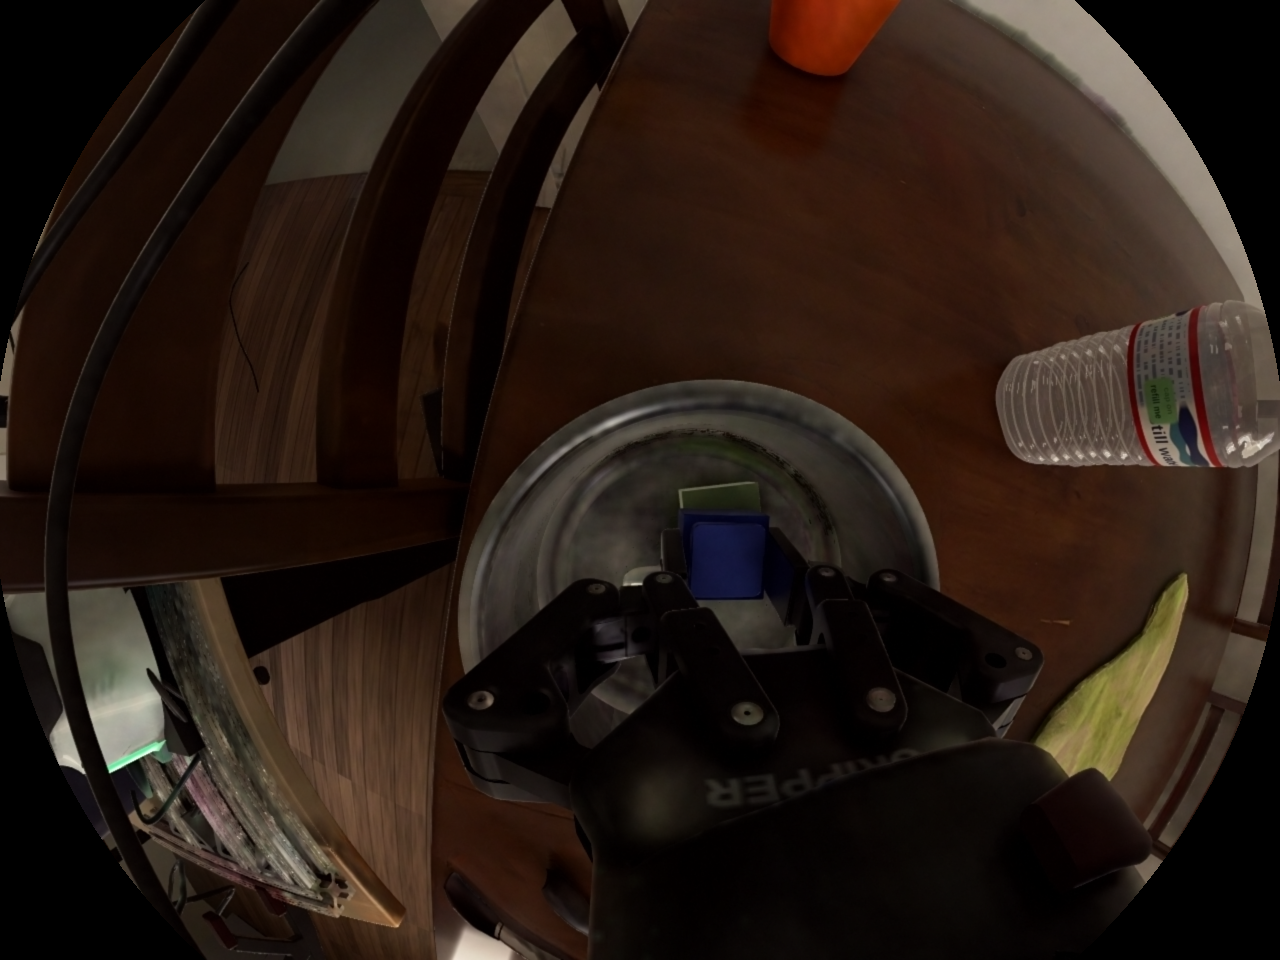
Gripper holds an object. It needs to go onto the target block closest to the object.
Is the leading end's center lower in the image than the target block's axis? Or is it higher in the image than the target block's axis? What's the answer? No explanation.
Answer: Lower
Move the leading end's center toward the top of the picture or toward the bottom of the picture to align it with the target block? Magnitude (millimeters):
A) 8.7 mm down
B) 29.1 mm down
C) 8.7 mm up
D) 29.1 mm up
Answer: C
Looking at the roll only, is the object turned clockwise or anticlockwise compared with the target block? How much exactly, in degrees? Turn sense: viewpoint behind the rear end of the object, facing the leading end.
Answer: 8 degrees clockwise
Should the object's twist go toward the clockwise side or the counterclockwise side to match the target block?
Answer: counterclockwise
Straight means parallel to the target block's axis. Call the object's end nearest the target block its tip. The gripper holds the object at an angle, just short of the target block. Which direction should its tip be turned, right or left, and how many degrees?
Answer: Right, 2 degrees
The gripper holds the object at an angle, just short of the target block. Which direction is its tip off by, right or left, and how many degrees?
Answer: Left, 2 degrees
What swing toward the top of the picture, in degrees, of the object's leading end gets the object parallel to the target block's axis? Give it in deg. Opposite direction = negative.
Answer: 0
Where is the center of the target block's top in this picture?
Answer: (724, 526)
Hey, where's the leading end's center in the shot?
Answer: (715, 548)
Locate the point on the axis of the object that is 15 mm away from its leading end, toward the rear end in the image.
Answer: (723, 556)
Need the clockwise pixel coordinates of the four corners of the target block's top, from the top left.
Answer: (681, 491), (759, 482), (765, 559), (688, 569)
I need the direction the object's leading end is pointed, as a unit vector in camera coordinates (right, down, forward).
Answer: [-0.02, -0.04, 1.00]
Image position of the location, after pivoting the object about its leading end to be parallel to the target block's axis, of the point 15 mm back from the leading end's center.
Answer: (721, 555)
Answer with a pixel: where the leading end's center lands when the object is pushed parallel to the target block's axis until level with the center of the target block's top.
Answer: (715, 547)
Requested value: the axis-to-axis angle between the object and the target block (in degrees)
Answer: 2
